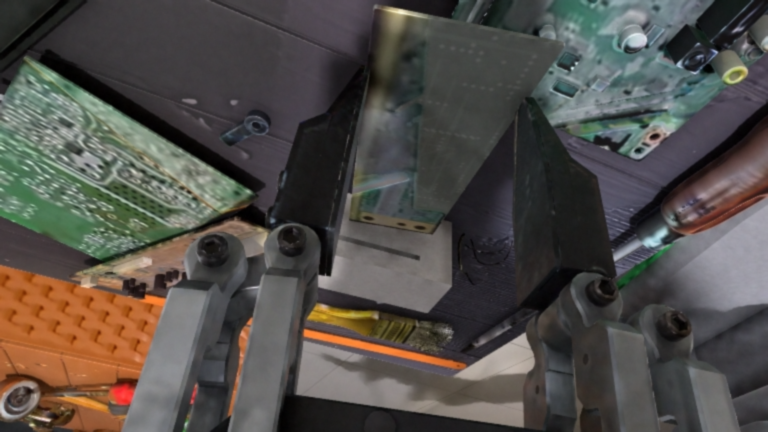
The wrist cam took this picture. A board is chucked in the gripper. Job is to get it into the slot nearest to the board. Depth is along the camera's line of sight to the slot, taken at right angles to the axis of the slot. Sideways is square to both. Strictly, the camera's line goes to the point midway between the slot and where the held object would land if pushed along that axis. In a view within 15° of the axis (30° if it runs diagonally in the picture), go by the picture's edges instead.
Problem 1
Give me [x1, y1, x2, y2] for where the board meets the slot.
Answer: [250, 0, 630, 380]
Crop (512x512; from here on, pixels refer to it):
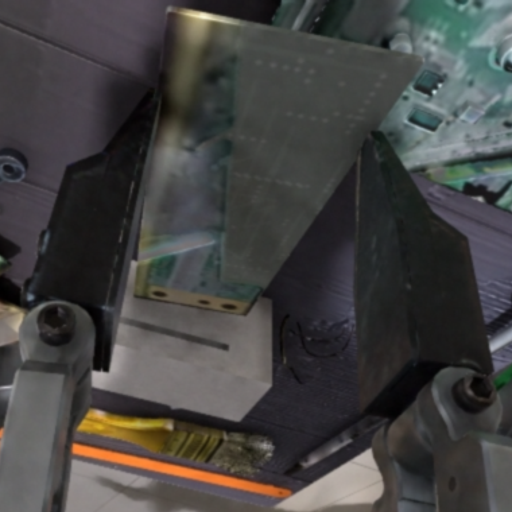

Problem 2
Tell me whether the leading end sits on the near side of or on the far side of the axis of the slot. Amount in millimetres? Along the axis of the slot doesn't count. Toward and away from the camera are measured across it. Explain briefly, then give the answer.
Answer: Leading end at x=190, y=305, slot at x=174, y=333
Gap along the axis ≈ 14.4 mm
Pushed straight in, it lands at x=178, y=325
Its miss has a component of 9.5 px to the far side
Scale that way ≈ 1.93 px/mm
Offset = 9.5 / 1.93 = 4.9 mm
Final answer: Far side, 4.9 mm

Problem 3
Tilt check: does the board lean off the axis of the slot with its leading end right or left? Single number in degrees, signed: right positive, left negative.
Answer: 3

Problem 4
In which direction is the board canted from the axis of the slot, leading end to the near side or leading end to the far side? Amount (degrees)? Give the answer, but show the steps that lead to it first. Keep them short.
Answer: Leading end at x=190, y=305
50 mm back along its center line: x=209, y=257
If it were straight, that would be at x=238, y=222
The difference has a component of 37.3 px to the near side
At about 2.09 px/mm, that's 37.3 / 2.09 = 17.8 mm
Its rear end leans asin(17.8 / 50) = 21° that way, so its leading end points to the far side
Final answer: Far side, 21 deg

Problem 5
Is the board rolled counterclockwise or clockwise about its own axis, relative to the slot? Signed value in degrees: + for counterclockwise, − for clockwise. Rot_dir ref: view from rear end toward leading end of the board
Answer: 1

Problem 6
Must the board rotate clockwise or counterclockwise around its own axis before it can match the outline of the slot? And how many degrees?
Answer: Clockwise, 1 deg
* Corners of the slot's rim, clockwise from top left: x=119, y=315, x=229, y=344, x=229, y=351, x=117, y=322
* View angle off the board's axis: 19 deg
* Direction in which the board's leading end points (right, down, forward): [-0.11, 0.33, 0.94]
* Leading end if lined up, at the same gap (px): x=186, y=314
